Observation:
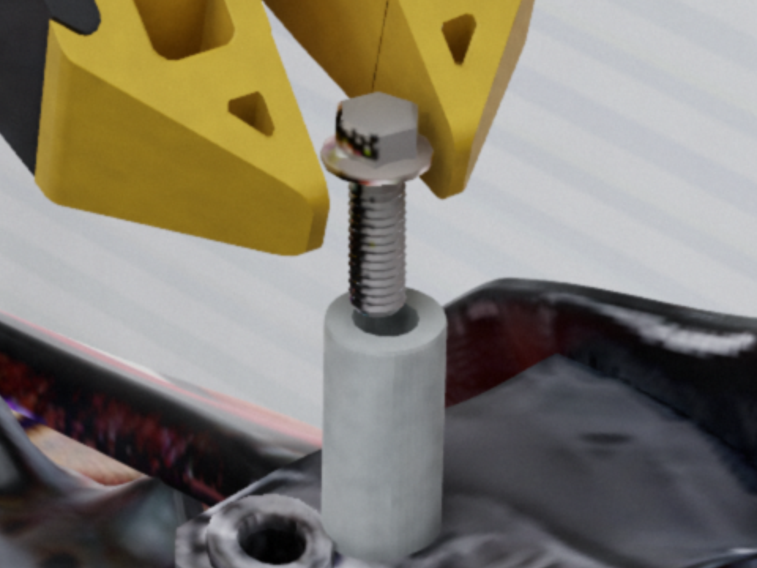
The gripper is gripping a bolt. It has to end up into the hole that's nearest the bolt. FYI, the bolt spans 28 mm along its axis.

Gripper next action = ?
Tilt the bolt's top 2 degrees toward the viewer, pivoting on its lower end. Move the bolt 1.0 mm to the right. Then guide it straight in.

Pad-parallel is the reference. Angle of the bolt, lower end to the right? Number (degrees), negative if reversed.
-6

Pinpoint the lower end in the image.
(377, 306)

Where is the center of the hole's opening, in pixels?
(385, 317)

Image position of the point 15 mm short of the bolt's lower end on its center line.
(375, 200)

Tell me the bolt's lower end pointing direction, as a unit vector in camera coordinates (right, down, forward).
[0.00, 0.88, 0.48]

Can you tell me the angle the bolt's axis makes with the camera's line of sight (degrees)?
59 degrees

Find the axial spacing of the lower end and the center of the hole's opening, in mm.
2.0 mm

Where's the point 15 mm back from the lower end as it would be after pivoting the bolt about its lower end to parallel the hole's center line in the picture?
(379, 203)

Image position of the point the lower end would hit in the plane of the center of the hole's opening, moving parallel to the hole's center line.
(377, 319)

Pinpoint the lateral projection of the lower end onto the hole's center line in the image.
(385, 304)

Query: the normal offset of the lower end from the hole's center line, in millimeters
1.1 mm
